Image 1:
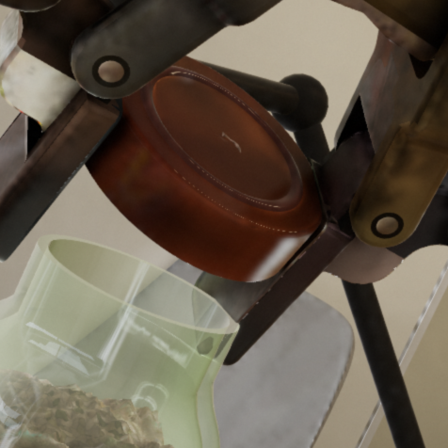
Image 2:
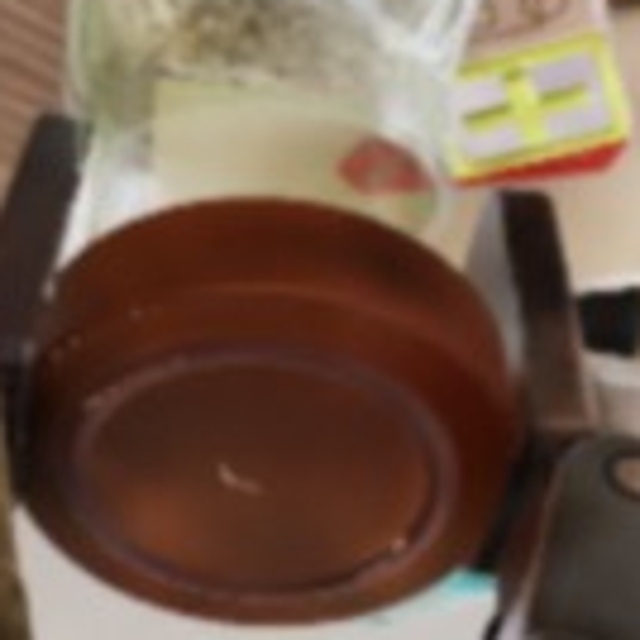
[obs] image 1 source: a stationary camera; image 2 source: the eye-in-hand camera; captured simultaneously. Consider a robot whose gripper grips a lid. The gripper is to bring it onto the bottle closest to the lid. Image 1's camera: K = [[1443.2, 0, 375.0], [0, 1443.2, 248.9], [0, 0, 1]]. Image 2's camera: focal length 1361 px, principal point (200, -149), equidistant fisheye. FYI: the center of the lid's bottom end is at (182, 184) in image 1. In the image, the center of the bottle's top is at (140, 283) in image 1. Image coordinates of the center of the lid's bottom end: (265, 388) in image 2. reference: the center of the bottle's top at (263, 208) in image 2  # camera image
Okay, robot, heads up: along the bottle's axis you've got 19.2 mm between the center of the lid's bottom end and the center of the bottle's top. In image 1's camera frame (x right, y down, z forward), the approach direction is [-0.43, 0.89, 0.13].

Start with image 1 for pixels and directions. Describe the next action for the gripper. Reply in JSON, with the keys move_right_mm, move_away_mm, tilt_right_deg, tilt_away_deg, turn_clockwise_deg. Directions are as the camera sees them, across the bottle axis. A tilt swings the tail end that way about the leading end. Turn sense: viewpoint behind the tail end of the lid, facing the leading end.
{"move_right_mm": 0.4, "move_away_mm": -0.3, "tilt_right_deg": -14, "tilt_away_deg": 20, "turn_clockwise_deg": 0}
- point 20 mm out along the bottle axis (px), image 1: (187, 181)
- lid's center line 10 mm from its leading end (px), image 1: (216, 145)
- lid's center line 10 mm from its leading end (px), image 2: (259, 465)
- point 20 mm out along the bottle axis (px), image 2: (262, 394)
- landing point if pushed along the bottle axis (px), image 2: (265, 211)
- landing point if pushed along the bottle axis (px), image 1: (138, 281)

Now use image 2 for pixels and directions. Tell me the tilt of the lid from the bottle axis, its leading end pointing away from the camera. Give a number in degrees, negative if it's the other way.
24
